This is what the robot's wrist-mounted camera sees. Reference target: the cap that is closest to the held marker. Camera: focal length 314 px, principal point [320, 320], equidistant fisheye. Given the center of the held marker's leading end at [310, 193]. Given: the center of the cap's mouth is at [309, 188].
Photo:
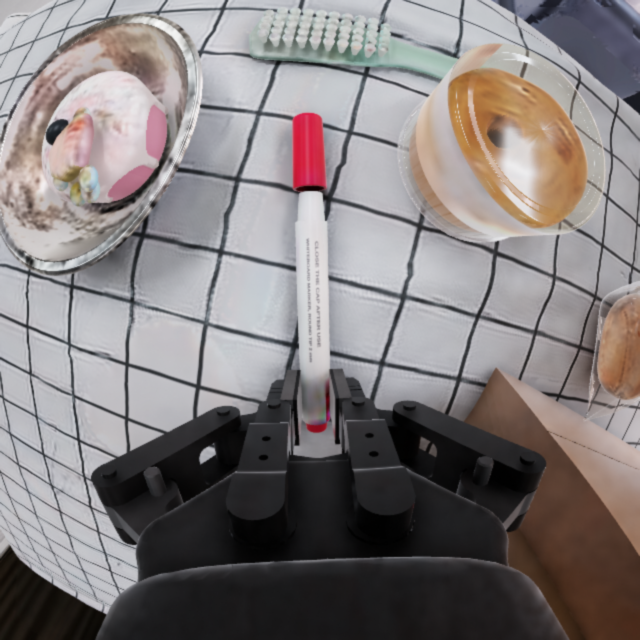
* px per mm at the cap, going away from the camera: 0.5
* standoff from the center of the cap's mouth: 1.9 mm
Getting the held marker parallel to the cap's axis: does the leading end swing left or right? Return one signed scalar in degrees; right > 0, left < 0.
-1
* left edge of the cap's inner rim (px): [295, 189]
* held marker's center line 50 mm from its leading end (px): [312, 297]
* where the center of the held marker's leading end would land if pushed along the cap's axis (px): [310, 189]
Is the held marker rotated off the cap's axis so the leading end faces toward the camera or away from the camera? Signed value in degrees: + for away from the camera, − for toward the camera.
1
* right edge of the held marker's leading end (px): [322, 193]
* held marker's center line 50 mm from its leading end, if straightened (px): [314, 297]
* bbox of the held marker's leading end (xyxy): [298, 190, 322, 195]
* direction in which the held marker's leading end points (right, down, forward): [-0.02, -0.98, -0.18]
